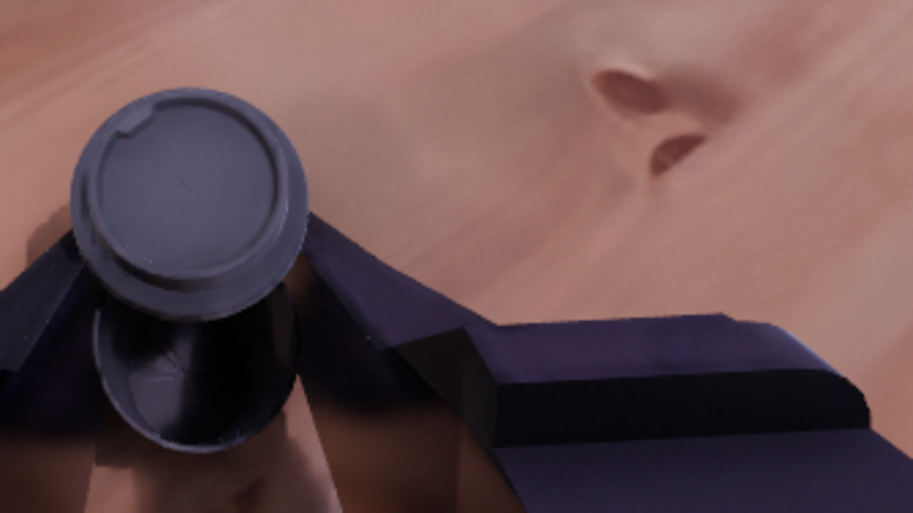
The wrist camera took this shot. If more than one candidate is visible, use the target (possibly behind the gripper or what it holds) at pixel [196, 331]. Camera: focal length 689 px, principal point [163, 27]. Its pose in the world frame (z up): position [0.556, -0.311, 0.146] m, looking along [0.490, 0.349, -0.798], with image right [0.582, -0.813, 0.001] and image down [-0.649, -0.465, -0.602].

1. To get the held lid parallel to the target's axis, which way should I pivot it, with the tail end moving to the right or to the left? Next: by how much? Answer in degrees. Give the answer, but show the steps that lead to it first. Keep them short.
Bottom at [188, 197]
10 mm back along its center line: [186, 171]
If it were straight, that would be at [190, 169]
The difference has a component of 4.1 px to the left
At about 6.99 px/mm, that's 4.1 / 6.99 = 0.6 mm
Its tail end leans asin(0.6 / 10) = 3° that way, so its bottom points to the right
Final answer: Right, 3°
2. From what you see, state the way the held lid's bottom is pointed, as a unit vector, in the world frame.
[0.06, -0.03, -1.00]
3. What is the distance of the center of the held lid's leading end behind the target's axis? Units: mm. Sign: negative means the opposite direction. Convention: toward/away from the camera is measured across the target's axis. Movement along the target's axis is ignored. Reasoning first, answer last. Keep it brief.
Bottom at [188, 197], target at [196, 331]
Gap along the axis ≈ 6.9 mm
Pushed straight on, it lands at [187, 214]
Its miss has a component of 113.9 px away from the viewer
Scale that way ≈ 6.48 px/mm
Offset = 113.9 / 6.48 = 17.6 mm
Final answer: +17.6
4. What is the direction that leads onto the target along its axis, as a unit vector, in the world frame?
[0.00, 0.00, -1.00]
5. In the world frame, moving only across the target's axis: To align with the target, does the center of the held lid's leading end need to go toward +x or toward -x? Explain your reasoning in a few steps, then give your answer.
Move to the right ≈ 3.4 mm, along [0.47, -0.88, 0.00]
Move away from the viewer ≈ -17.6 mm, along [0.88, 0.47, 0.00]
x: 3.4 × 0.47 + -17.6 × 0.88 = -13.9 mm
Final answer: -x
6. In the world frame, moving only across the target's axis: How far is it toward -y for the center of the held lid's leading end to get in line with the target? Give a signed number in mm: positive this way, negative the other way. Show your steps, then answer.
Move to the right ≈ 3.4 mm, along [0.47, -0.88, 0.00]
Move away from the viewer ≈ -17.6 mm, along [0.88, 0.47, 0.00]
y: 3.4 × -0.88 + -17.6 × 0.47 = -11.3 mm
Final answer: +11.3
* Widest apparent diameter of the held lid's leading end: 237 px
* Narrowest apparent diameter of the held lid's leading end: 226 px
